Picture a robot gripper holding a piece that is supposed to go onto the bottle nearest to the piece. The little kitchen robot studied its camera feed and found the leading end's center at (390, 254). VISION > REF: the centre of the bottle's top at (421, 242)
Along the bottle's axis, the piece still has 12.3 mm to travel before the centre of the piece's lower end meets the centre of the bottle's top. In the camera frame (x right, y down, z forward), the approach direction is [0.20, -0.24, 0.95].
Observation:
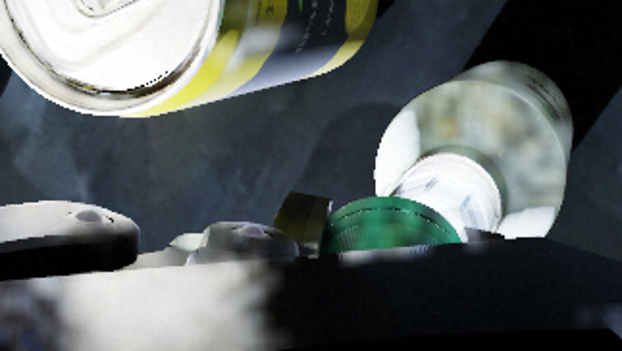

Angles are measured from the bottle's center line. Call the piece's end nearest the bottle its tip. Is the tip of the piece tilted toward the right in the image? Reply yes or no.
no

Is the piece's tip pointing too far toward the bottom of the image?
No

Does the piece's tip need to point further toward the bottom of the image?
Yes

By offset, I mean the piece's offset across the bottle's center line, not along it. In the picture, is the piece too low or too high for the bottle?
It's too high in the picture.

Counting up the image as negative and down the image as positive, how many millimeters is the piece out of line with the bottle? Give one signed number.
-1 mm
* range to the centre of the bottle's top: 16.7 cm
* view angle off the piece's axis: 41°
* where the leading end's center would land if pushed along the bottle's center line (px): (404, 237)
